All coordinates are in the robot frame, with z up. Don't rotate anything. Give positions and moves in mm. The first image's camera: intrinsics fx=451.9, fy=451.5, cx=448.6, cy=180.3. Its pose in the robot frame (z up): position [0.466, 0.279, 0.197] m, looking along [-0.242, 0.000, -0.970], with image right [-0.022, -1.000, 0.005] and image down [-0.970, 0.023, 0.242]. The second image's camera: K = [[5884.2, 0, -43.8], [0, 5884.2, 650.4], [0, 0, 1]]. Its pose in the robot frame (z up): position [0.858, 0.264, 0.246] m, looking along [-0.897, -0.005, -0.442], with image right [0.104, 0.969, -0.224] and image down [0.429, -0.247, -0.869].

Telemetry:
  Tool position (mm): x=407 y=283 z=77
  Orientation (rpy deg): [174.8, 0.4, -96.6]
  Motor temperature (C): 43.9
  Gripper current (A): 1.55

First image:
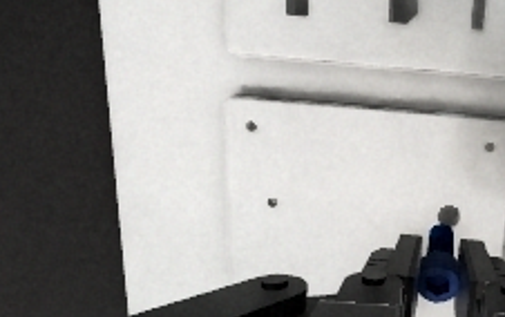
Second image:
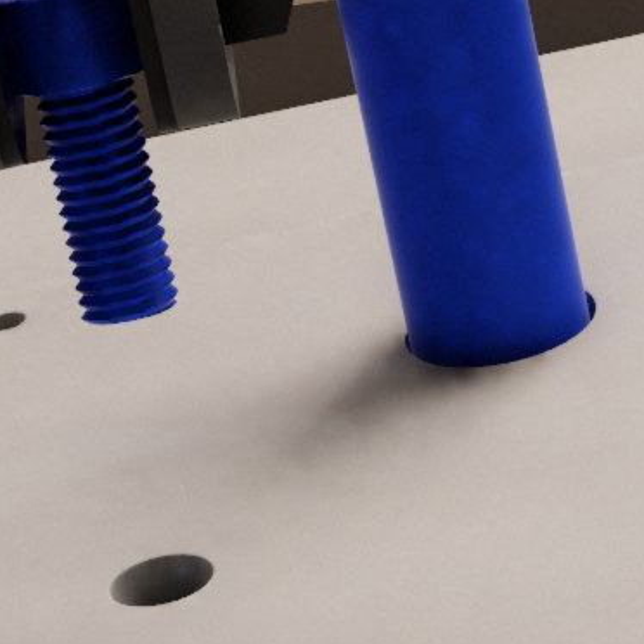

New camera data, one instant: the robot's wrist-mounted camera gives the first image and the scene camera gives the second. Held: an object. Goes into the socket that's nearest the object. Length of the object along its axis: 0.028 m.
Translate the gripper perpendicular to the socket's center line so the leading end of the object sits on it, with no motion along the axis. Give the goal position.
x=404 y=280 z=77

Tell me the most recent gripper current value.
1.55 A
